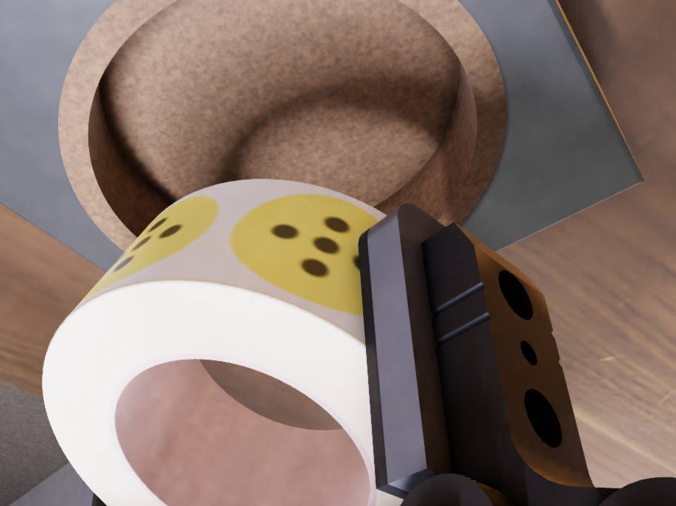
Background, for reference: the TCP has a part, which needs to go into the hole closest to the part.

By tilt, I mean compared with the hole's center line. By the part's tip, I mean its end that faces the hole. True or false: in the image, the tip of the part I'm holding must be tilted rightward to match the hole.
False

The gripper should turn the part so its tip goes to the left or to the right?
So the tip goes to the left.

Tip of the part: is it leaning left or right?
Right.

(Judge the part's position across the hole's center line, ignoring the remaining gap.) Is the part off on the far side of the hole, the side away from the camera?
Yes

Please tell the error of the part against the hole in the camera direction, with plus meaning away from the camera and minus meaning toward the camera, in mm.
+14.9 mm

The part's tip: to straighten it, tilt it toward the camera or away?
Toward, by 15°.
